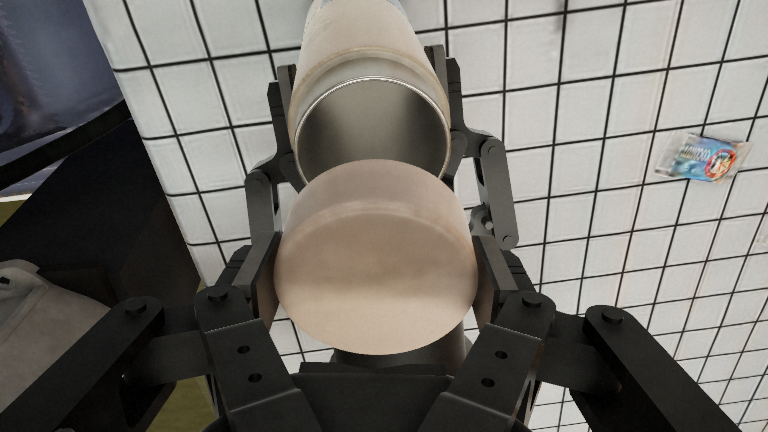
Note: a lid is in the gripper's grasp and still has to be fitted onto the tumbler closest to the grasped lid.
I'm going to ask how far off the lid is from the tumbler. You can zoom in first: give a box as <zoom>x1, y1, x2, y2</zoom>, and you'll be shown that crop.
<zoom>190, 10, 590, 410</zoom>
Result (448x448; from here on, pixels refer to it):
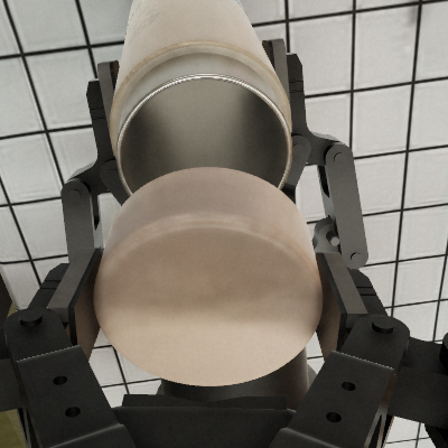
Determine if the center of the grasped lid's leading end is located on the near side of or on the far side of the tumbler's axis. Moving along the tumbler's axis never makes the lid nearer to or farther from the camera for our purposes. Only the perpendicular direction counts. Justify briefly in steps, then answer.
Leading end at [209, 256], tumbler at [205, 160]
Gap along the axis ≈ 18.9 mm
Pushed straight on, it lands at [205, 222]
Its miss has a component of 61.7 px to the far side
Scale that way ≈ 2.61 px/mm
Offset = 61.7 / 2.61 = 23.6 mm
Answer: far side
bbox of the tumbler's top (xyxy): [115, 72, 293, 233]
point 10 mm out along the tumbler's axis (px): [207, 175]
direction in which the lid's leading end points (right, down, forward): [0.01, -0.57, 0.82]
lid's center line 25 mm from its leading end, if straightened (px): [215, 310]
